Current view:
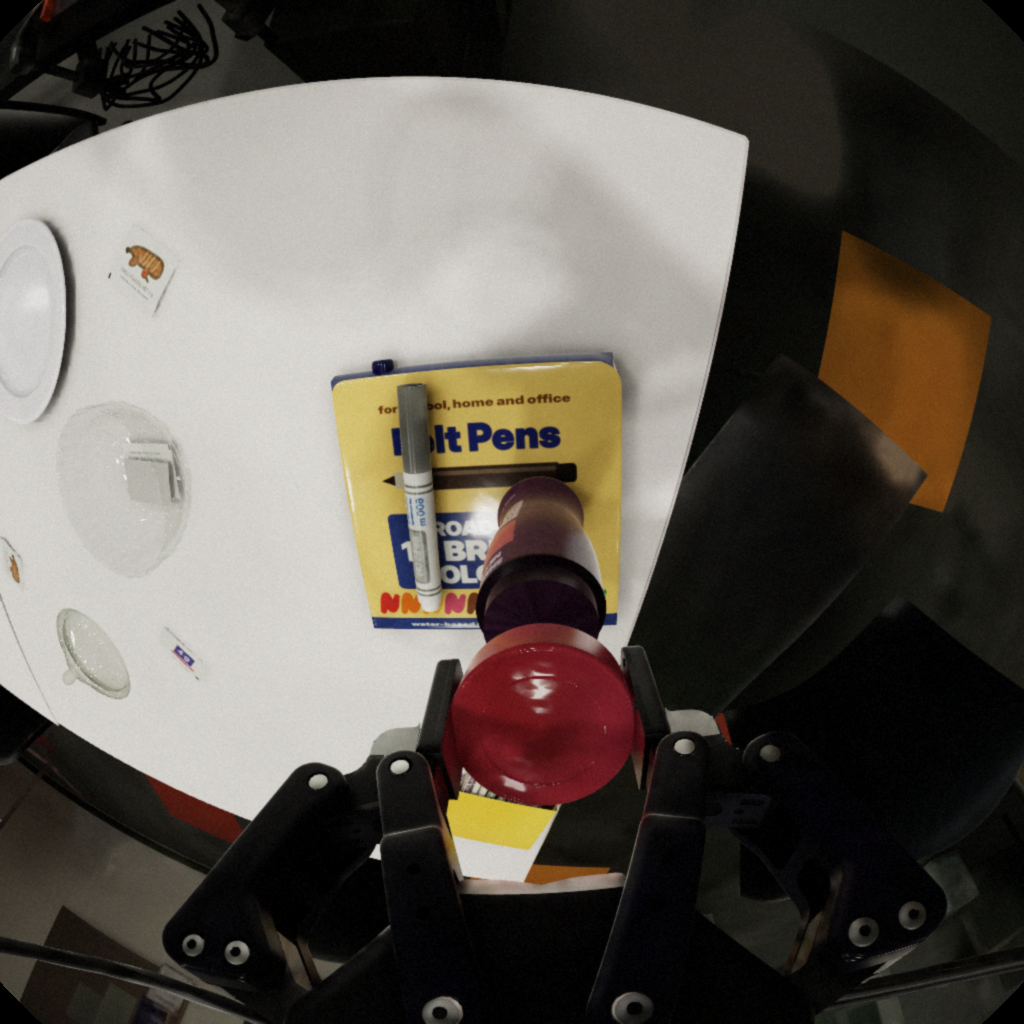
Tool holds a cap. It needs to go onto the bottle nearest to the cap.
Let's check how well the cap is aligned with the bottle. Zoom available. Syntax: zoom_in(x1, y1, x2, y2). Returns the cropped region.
zoom_in(440, 460, 770, 790)
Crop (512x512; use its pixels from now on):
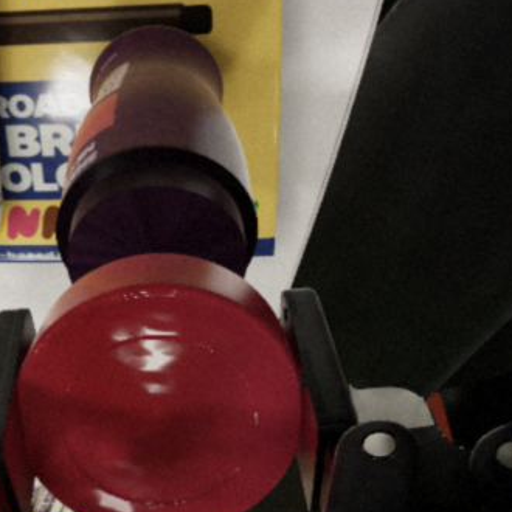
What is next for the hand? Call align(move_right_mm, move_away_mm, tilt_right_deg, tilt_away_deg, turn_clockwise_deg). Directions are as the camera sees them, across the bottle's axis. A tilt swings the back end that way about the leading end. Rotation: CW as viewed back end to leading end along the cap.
align(-0.8, -0.3, 1, 21, 0)
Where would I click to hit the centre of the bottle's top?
(157, 264)
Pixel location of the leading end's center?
(160, 375)
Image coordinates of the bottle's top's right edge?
(248, 262)
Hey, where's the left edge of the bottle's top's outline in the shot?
(65, 263)
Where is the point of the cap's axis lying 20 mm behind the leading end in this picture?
(158, 423)
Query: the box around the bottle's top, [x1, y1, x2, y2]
[65, 185, 247, 332]
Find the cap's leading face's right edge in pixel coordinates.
(289, 372)
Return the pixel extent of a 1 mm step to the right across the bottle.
4.3
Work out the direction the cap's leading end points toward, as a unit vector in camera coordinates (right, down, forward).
[0.08, -0.02, 1.00]
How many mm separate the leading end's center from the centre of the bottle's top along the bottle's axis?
37 mm
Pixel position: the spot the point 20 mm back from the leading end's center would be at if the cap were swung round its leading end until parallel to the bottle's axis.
(160, 455)
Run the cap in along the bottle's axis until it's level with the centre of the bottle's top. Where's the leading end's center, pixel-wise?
(160, 264)
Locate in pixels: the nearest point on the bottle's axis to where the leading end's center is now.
(156, 374)
